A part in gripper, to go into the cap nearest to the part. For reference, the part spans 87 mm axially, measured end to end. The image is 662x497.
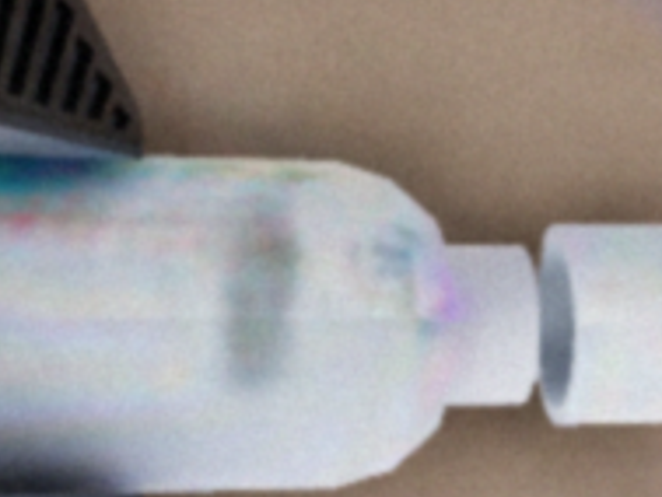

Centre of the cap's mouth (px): [554, 325]
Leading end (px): [519, 324]
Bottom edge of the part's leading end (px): [520, 403]
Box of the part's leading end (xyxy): [500, 245, 539, 403]
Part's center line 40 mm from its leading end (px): [91, 324]
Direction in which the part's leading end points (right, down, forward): [0.93, -0.02, 0.37]
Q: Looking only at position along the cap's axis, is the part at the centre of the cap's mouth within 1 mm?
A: No
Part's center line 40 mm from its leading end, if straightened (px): [90, 329]
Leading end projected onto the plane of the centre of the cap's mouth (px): [558, 324]
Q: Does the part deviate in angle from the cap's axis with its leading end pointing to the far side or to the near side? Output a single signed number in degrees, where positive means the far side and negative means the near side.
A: 2.1
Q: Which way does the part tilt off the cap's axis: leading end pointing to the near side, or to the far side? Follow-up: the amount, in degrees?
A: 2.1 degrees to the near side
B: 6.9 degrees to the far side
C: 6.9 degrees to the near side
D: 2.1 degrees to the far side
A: D
